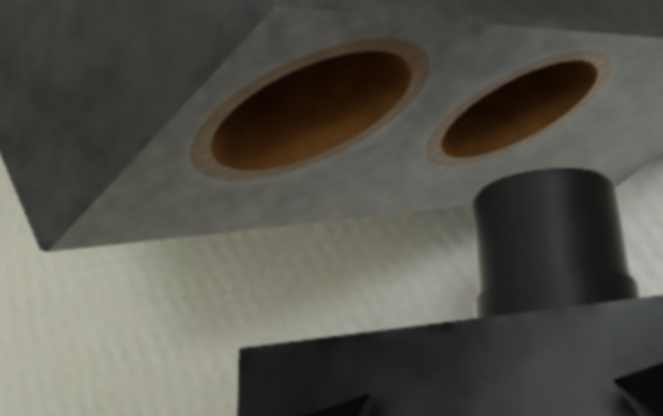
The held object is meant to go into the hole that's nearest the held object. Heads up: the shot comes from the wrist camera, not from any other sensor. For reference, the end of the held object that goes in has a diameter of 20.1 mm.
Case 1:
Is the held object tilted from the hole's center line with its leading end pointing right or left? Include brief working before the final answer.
Leading end at (543, 189)
10 mm back along its center line: (553, 269)
If it were straight, that would be at (581, 261)
The difference has a component of 29.2 px left
At about 8.43 px/mm, that's 29.2 / 8.43 = 3.5 mm
Its rear end leans asin(3.5 / 10) = 20° that way, so its leading end points right
Final answer: right
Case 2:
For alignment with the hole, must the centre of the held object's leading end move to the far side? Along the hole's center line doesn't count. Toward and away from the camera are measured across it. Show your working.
Leading end at (543, 189), hole at (520, 110)
Gap along the axis ≈ 11.7 mm
Pushed straight in, it lands at (500, 107)
Its miss has a component of 12.1 px to the near side
Scale that way ≈ 2.69 px/mm
Offset = 12.1 / 2.69 = 4.5 mm
Final answer: yes
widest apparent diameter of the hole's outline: 174 px
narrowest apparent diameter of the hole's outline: 57 px
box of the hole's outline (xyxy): [441, 60, 597, 157]
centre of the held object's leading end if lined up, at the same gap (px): (562, 190)
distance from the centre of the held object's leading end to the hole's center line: 4.9 mm
